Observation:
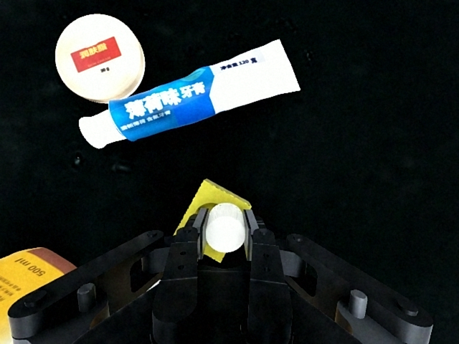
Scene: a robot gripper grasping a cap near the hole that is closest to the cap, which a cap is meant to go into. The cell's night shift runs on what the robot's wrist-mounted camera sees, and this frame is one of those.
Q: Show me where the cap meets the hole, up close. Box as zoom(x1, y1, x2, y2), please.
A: zoom(180, 150, 290, 260)
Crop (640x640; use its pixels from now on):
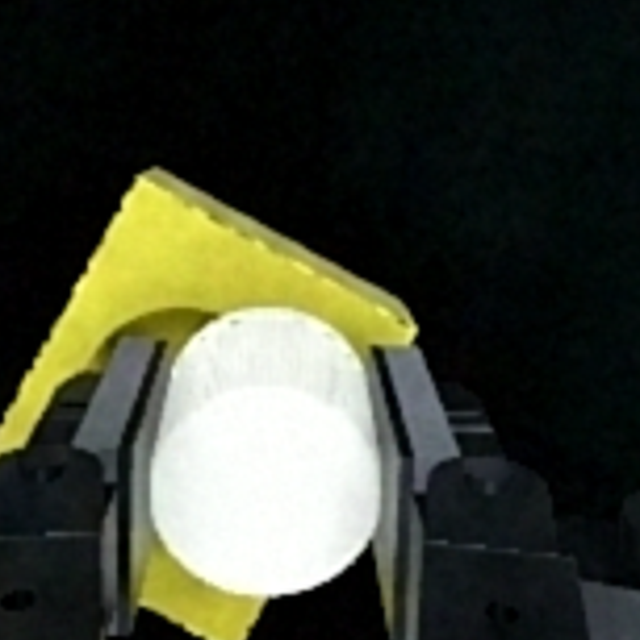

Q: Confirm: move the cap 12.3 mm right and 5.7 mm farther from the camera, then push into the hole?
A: Not yet. That move goes the wrong way. Tilt the cap's back end 2.8 degrees left and 12.1 degrees closer to the camera, pivoting on its leading end. Move the cap 12.3 mm left and 5.7 mm farther from the camera. Then slide it straight in.

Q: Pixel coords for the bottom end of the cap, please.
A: (268, 400)

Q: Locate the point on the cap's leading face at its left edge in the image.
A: (168, 381)

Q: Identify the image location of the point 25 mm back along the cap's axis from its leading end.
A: (265, 496)

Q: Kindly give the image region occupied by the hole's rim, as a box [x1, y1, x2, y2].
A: [76, 307, 284, 513]

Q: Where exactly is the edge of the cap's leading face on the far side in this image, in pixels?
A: (247, 488)

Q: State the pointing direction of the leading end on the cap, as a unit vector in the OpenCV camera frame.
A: [-0.01, -0.23, 0.97]

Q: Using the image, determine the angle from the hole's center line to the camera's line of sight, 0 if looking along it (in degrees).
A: 16.3 degrees

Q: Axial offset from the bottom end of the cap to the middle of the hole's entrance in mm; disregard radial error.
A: 5.5 mm

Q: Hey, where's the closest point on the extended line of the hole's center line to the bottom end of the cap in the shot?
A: (176, 421)

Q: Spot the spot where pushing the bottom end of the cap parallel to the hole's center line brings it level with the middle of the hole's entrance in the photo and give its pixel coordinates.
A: (269, 390)
